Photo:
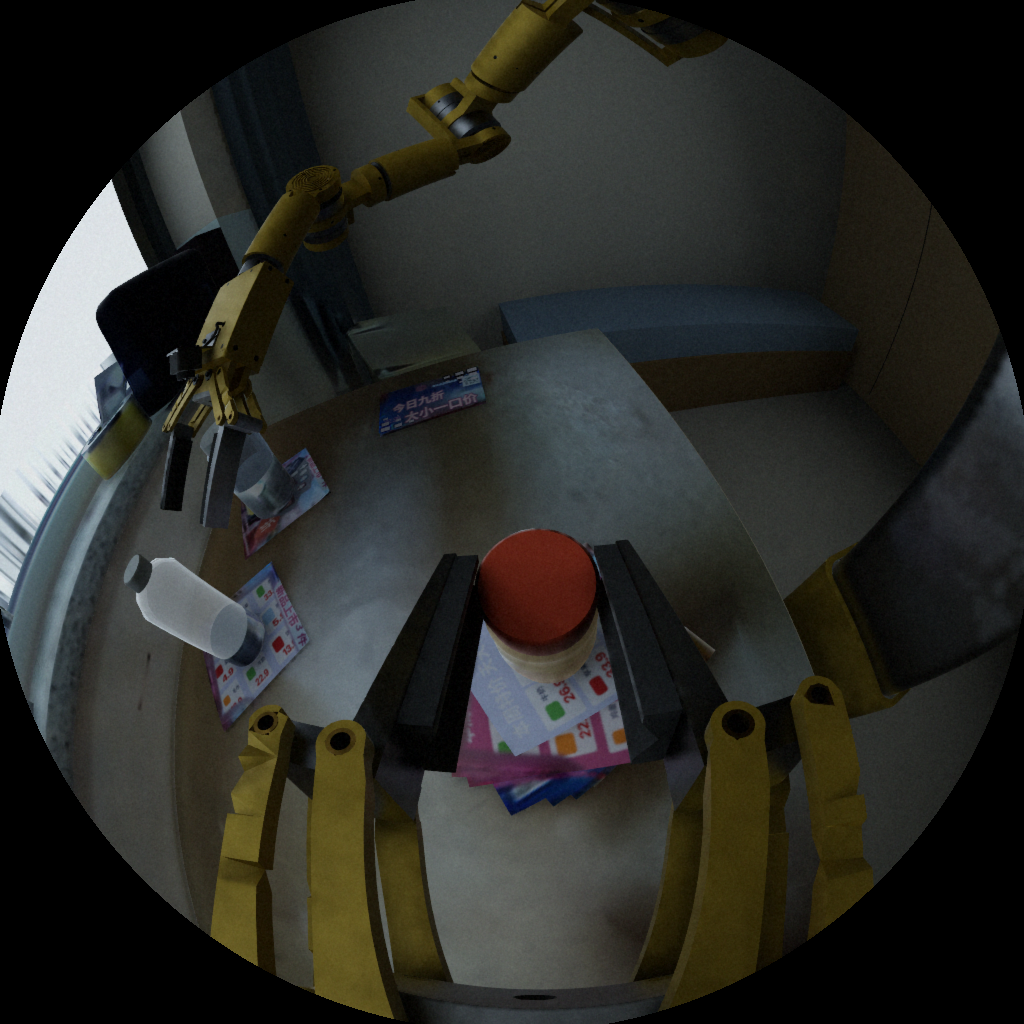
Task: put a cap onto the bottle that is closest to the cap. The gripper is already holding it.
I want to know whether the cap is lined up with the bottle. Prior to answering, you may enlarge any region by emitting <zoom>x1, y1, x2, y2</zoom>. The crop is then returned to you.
<zoom>360, 500, 690, 830</zoom>
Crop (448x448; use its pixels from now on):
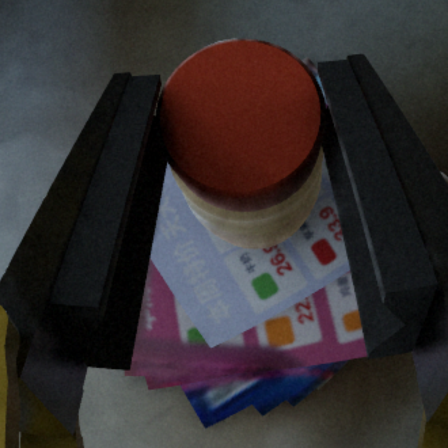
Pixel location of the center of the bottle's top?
(234, 89)
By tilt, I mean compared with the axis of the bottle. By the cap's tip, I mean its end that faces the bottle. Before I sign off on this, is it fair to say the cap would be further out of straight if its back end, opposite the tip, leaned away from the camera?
No
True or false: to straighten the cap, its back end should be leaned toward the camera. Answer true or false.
false
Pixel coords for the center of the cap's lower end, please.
(244, 138)
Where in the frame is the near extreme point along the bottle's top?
(245, 146)
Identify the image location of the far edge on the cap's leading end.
(231, 71)
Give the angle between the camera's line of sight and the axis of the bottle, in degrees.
28°
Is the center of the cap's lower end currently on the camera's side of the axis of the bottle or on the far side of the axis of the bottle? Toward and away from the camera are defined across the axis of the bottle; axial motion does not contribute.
camera's side
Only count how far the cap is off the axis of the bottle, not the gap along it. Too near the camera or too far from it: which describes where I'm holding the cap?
Too near the camera.
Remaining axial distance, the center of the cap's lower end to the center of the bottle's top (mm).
5.6 mm
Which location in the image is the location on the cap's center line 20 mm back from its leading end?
(239, 112)
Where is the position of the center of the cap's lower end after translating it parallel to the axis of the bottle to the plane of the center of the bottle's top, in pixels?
(246, 145)
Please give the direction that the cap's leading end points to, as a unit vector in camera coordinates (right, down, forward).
[0.13, 0.52, 0.84]
